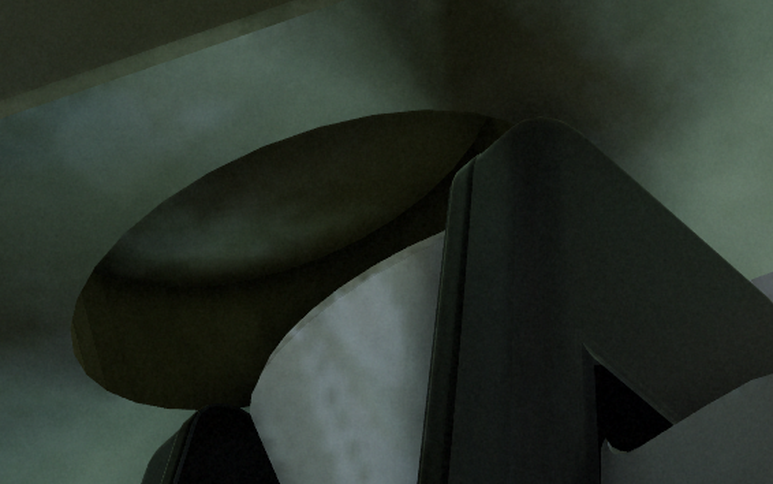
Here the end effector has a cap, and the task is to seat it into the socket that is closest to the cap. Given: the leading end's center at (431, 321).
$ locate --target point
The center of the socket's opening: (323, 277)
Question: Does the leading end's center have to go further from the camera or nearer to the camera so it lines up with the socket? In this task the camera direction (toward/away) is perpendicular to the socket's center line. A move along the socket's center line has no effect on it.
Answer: nearer

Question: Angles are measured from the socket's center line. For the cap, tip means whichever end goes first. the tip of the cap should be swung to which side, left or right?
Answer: right

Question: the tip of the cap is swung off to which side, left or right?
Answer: left

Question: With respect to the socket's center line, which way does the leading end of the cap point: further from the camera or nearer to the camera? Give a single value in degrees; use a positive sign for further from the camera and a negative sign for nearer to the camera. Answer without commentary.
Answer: -4

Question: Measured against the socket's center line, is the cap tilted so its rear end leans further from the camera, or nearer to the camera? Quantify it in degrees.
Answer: 4° further

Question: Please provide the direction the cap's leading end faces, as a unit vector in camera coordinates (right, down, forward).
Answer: [-0.39, -0.76, 0.52]

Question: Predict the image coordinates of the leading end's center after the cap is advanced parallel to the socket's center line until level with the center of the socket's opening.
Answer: (413, 279)

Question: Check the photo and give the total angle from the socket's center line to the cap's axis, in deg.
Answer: 6
